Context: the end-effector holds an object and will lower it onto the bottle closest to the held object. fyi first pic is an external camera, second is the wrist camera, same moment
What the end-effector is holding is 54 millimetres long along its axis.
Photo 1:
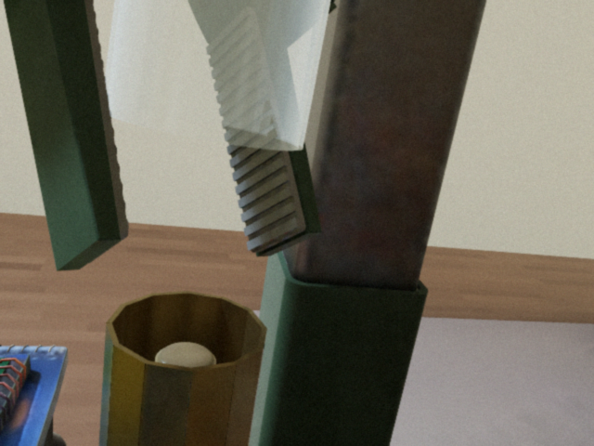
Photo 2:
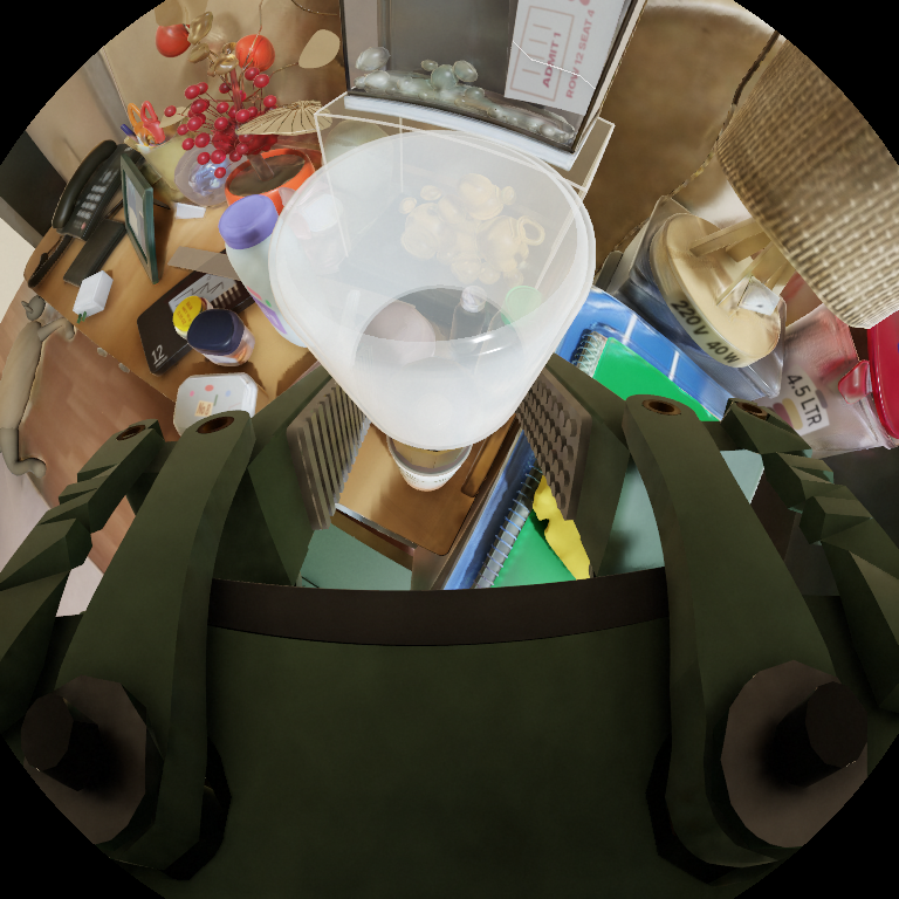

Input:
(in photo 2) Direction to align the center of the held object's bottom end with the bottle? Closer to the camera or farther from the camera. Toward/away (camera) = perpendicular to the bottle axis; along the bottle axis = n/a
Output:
Farther
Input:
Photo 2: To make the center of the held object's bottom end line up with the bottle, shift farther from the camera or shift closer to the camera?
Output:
Farther
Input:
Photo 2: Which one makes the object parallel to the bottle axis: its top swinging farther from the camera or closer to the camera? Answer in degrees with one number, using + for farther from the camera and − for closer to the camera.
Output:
2
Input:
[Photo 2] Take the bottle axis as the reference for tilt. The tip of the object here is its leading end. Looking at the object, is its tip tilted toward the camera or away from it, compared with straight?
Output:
away
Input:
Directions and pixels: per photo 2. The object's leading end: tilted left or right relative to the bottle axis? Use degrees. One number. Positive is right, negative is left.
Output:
4
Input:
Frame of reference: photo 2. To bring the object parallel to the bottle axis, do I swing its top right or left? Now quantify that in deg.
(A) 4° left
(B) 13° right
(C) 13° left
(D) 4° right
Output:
D
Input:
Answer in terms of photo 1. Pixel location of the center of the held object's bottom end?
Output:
(205, 130)
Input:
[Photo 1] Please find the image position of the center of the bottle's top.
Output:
(189, 325)
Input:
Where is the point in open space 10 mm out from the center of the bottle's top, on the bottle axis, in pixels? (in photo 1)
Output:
(193, 290)
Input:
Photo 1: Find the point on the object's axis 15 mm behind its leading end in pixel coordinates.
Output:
(215, 65)
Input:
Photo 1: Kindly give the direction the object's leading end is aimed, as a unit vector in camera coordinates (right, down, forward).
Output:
[-0.20, 0.95, 0.22]
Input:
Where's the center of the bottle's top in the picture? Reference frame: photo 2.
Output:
(434, 404)
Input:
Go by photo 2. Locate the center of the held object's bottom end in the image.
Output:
(439, 360)
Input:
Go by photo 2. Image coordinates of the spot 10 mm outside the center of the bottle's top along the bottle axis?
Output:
(435, 396)
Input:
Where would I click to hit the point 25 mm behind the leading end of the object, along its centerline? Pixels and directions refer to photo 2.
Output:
(435, 313)
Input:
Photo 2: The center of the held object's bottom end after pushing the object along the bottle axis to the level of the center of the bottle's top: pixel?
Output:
(432, 412)
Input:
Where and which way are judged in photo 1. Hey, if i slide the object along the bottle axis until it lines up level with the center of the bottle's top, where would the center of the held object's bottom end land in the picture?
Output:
(185, 319)
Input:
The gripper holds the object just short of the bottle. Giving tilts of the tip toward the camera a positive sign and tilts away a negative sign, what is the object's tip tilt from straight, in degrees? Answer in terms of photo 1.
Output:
+4°
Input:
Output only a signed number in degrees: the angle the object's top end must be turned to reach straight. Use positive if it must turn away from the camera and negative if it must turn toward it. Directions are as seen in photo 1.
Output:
-4
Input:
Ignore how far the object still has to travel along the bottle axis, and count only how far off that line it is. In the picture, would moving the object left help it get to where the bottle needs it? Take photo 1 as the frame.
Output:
No
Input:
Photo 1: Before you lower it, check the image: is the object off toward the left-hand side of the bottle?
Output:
Yes
